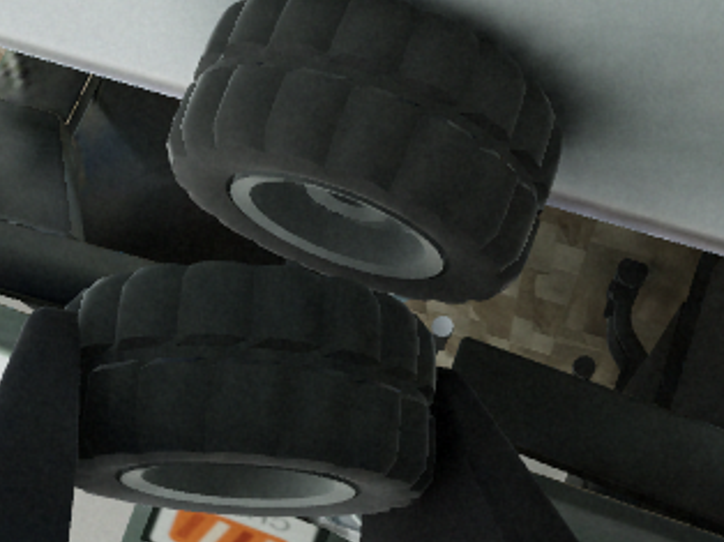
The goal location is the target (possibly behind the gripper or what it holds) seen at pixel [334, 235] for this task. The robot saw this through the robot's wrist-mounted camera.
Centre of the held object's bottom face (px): (250, 322)
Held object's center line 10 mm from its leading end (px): (241, 442)
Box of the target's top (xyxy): [166, 145, 507, 309]
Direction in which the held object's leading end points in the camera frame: [0.05, -0.95, 0.31]
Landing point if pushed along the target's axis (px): (286, 229)
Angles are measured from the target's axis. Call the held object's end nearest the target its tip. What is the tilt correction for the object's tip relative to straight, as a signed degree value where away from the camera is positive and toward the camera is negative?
-8°
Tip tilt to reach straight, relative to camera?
8° toward the camera.
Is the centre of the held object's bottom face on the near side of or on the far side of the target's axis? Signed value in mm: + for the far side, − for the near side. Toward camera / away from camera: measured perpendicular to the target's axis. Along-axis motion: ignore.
3.4
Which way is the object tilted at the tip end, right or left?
Left
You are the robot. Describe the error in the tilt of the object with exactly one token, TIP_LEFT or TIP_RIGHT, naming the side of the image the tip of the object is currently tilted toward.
TIP_LEFT
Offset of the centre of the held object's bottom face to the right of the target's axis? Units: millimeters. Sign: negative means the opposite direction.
-3.8
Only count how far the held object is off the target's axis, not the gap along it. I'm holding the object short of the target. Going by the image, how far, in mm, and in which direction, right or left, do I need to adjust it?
3.8 mm, right
